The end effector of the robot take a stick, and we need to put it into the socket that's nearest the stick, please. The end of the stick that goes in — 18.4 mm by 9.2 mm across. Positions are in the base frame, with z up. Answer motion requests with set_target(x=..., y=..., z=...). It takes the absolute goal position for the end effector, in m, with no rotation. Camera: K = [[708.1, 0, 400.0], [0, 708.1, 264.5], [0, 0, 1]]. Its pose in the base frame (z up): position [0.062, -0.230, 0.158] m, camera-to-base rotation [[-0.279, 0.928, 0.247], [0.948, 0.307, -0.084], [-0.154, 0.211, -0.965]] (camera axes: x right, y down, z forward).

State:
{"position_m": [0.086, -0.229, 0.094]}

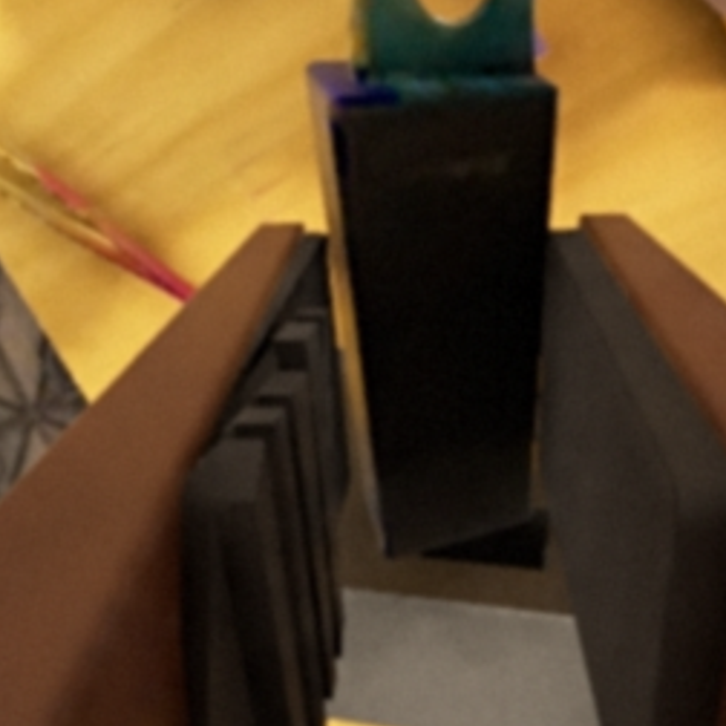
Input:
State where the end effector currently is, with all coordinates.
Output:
[0.086, -0.229, 0.094]

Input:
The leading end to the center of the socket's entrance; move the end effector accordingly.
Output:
set_target(x=0.094, y=-0.223, z=0.083)
